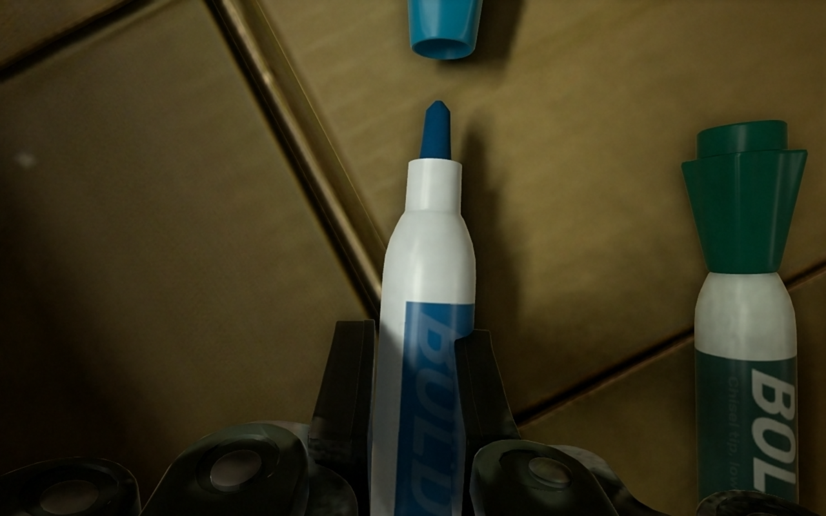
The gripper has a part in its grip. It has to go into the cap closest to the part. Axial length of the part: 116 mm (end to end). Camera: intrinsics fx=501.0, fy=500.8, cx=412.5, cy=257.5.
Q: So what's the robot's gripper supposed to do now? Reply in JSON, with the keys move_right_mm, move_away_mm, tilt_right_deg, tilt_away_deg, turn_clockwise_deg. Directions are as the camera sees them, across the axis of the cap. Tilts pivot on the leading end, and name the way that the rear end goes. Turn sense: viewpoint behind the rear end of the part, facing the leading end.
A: {"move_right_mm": 0.3, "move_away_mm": 2.3, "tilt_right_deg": 0, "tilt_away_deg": 6, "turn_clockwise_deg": 0}
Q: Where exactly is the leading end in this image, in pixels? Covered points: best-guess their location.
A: (438, 101)
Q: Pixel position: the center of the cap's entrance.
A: (442, 49)
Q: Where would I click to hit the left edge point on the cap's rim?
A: (413, 48)
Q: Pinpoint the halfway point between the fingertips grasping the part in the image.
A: (420, 369)
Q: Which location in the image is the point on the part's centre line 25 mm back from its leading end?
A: (431, 233)
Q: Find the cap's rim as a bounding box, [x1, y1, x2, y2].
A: [414, 38, 471, 58]
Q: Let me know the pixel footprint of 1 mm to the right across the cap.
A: 5.2
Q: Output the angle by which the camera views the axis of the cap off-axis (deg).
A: 71°
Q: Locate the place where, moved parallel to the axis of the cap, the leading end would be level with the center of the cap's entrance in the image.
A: (441, 45)
